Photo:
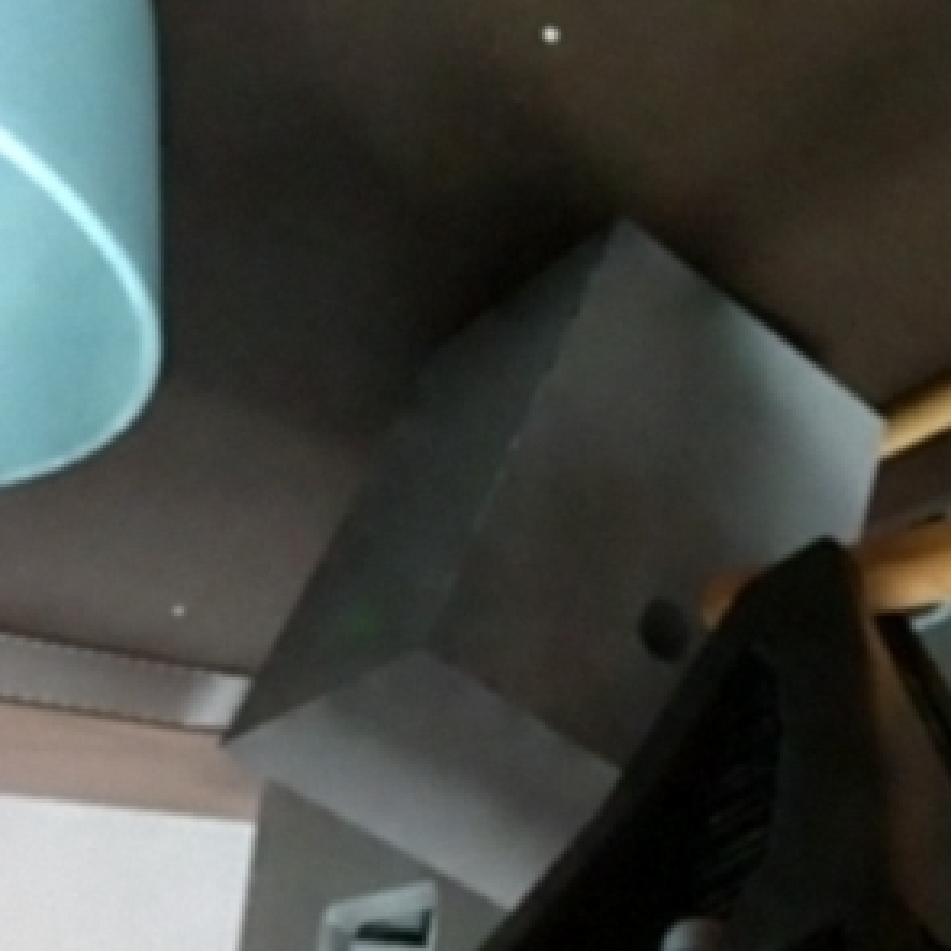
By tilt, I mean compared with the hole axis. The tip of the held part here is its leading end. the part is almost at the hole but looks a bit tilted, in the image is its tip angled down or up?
its tip is angled up.
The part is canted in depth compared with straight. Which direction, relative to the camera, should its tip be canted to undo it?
Toward the camera
